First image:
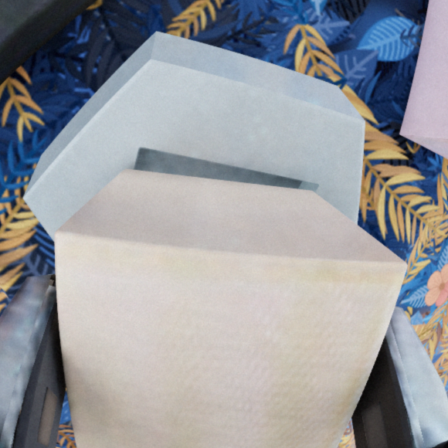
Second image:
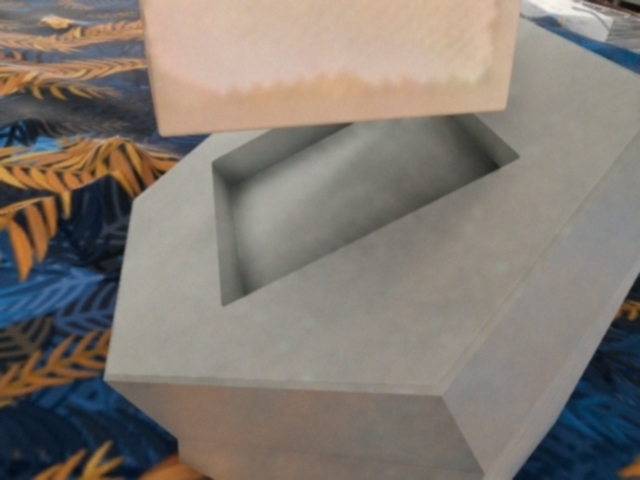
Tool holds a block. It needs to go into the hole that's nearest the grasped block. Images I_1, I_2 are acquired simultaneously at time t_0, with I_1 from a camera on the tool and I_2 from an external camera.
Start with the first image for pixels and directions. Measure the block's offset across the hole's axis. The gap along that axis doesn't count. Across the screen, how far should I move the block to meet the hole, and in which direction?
0.8 mm to the right
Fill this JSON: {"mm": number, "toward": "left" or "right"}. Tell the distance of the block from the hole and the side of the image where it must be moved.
{"mm": 0.8, "toward": "right"}
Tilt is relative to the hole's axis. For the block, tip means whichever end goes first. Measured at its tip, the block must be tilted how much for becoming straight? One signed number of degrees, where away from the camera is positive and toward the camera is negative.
-29°
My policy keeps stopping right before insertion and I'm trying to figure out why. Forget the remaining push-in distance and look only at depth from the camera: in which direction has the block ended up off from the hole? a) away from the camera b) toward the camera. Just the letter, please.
b
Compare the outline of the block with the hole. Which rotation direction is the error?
Counterclockwise
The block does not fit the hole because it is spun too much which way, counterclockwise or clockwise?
counterclockwise
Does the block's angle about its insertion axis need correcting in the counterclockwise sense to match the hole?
No.
